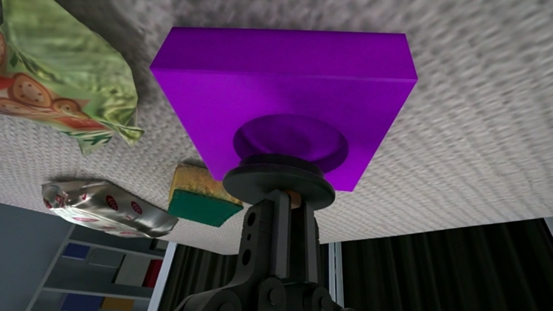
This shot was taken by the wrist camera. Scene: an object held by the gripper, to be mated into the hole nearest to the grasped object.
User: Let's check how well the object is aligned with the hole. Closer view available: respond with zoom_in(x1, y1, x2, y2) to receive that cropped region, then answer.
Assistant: zoom_in(170, 40, 410, 280)
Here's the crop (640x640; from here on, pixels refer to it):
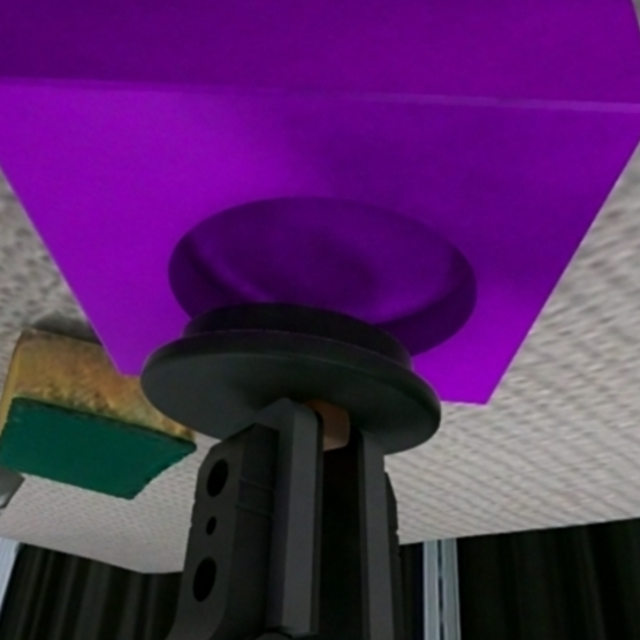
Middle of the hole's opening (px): [319, 298]
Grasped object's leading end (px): [295, 357]
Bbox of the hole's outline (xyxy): [168, 196, 476, 366]
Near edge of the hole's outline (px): [331, 197]
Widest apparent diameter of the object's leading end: 233 px
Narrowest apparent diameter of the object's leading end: 95 px
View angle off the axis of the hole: 58 deg
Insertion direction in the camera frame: [0.11, -0.85, 0.52]
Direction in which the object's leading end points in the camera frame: [0.13, -0.88, 0.46]
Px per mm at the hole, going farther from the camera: 2.6
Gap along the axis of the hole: 10 mm
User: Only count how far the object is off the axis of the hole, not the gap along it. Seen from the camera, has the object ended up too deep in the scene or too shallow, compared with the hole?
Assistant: Too deep
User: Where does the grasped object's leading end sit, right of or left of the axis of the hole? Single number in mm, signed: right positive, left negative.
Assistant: -4
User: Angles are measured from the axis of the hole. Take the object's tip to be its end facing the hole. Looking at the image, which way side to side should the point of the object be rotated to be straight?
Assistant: Left
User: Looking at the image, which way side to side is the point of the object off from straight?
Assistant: Right
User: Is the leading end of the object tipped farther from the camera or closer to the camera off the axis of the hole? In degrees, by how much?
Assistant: Closer, 3 deg
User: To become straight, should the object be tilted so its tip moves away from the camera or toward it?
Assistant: It should be tilted so its tip moves away from the camera.
